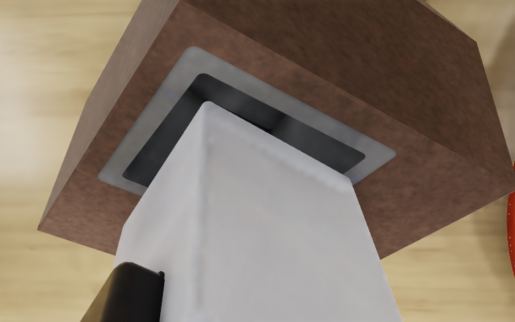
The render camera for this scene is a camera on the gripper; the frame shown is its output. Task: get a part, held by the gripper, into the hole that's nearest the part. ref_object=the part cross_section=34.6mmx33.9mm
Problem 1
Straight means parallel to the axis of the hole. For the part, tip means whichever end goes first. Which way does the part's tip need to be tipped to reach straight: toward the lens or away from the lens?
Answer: Toward the lens, by 21°.
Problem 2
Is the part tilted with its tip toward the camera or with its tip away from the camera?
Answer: It's tilted 21° with its tip away from the camera.
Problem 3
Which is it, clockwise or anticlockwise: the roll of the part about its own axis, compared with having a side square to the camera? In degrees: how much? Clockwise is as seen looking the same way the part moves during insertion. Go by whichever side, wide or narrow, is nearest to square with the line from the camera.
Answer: 34° clockwise
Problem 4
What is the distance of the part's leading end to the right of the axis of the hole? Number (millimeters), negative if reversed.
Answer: 0
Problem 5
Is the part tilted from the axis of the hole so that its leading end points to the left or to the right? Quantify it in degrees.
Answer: 5° left
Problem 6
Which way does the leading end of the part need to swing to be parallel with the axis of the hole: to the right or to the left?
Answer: right
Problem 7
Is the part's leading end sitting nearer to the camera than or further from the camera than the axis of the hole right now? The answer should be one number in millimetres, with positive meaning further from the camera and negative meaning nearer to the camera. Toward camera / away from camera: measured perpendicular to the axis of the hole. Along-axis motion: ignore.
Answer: 1
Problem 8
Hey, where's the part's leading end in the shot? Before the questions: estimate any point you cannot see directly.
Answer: [235, 202]
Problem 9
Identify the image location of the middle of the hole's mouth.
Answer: [237, 166]
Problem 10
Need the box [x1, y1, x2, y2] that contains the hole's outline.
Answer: [120, 70, 368, 232]
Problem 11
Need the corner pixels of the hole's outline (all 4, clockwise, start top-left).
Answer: [201, 70], [368, 155], [262, 232], [120, 176]
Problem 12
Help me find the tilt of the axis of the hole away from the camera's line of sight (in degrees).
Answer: 53
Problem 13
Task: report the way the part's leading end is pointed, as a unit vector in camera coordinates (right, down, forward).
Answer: [-0.06, -0.53, 0.85]
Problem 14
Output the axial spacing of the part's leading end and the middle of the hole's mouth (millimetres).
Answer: 9
